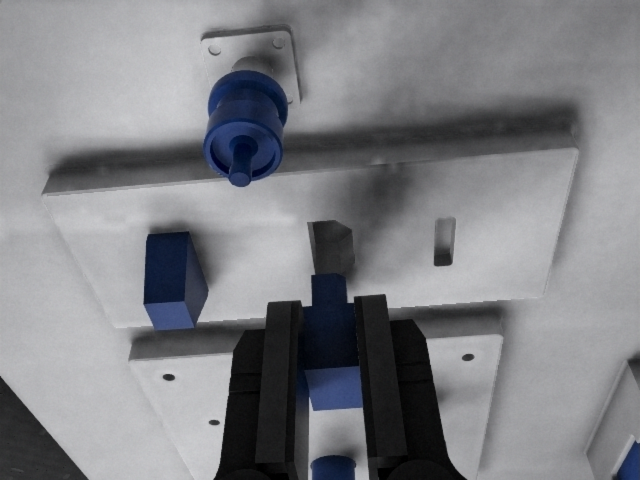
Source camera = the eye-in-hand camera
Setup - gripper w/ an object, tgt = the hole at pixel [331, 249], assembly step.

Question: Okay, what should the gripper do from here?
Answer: Swing the object's back end 6° toward the camera, pivoting on its leading end. Move the object 0.0006 m right and 0.0104 m toward the camera. Then push it straight in.
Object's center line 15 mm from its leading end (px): (333, 346)
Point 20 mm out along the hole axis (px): (334, 315)
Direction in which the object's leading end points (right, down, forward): [-0.03, -0.78, 0.63]
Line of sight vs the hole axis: 46°

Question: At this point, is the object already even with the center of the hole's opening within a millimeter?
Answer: No
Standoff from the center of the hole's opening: 0.0049 m
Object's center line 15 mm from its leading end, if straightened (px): (332, 343)
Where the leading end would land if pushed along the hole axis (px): (330, 277)
